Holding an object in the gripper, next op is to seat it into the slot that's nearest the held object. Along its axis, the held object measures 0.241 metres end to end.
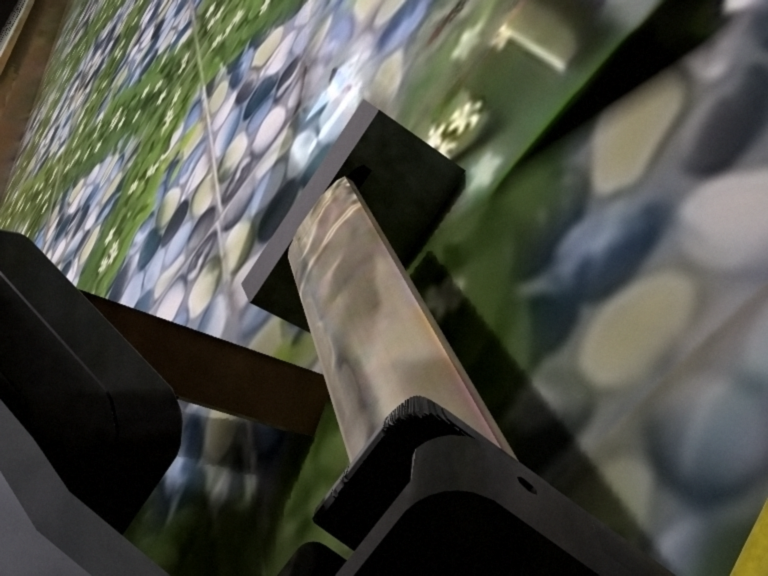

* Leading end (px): (316,217)
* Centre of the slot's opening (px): (335,207)
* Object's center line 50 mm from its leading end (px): (334,258)
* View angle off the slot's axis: 25°
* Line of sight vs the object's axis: 21°
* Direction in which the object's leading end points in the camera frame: [-0.21, -0.41, 0.89]
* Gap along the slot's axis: 4 mm
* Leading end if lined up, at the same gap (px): (337,210)
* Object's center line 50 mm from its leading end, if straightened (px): (348,257)
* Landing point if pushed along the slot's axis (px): (314,214)
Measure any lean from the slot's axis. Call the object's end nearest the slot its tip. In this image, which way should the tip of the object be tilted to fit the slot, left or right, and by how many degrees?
Left, 7 degrees
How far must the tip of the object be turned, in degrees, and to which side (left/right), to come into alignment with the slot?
7 degrees, left
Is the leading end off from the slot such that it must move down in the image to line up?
No
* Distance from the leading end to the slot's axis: 10 mm
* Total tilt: 7°
